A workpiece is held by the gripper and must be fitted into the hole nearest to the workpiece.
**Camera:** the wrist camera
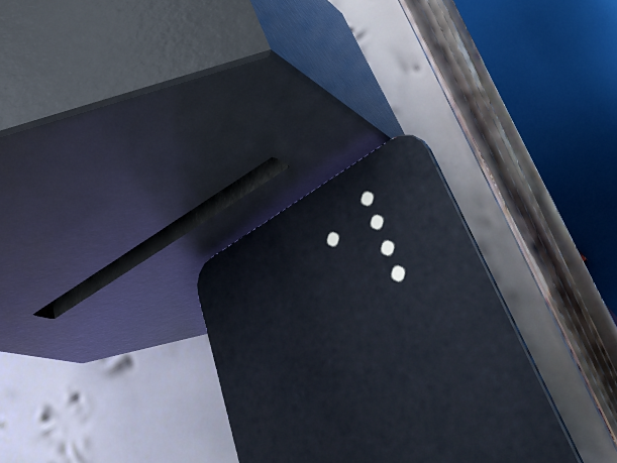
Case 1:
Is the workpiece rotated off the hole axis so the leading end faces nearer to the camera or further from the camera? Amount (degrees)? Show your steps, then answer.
If it were straight, the workpiece would be seen about 63° from end-on
It's seen about 64° from end-on
Its back end leans 64 - 63 = 1° further from the camera, so its leading end points nearer to the camera
Answer: Nearer, 1 degree
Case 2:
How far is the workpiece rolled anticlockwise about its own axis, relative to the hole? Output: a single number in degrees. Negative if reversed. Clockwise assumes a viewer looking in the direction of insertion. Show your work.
Across its leading end, its midline runs from (201, 265) to (407, 130)
Matched to the hole, that would run from (193, 263) to (413, 134)
So it's rolled about 6° anticlockwise
Answer: 6
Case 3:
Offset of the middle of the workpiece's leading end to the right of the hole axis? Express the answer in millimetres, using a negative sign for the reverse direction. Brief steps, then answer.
Leading end at (297, 202), hole at (155, 244)
Gap along the axis ≈ 2.0 mm
Pushed straight in, it lands at (294, 195)
Its miss has a component of 147.6 px to the right
Scale that way ≈ 4.22 px/mm
Offset = 147.6 / 4.22 = 35.0 mm
Answer: 35.0
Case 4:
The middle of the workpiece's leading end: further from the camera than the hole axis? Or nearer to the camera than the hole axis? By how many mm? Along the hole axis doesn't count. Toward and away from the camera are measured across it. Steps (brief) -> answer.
Leading end at (297, 202), hole at (155, 244)
Gap along the axis ≈ 2.0 mm
Pushed straight in, it lands at (294, 195)
Its miss has a component of 1.8 px nearer to the camera
Scale that way ≈ 1.97 px/mm
Offset = 1.8 / 1.97 = 0.9 mm
Answer: Nearer, 0.9 mm
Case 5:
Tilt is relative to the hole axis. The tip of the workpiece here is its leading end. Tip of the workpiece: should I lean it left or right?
Left.
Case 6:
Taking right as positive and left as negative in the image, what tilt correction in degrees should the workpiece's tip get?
-2°
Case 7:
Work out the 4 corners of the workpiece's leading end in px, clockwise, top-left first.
(198, 264), (404, 128), (409, 131), (203, 265)
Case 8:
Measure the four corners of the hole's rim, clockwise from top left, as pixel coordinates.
(31, 315), (273, 156), (290, 166), (53, 319)
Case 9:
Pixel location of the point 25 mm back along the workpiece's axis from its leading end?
(331, 300)
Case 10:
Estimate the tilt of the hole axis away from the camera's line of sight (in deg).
63 degrees
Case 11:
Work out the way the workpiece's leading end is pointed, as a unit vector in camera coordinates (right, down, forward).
[-0.27, -0.76, 0.59]
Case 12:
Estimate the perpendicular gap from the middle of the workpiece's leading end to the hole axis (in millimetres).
34.9 mm
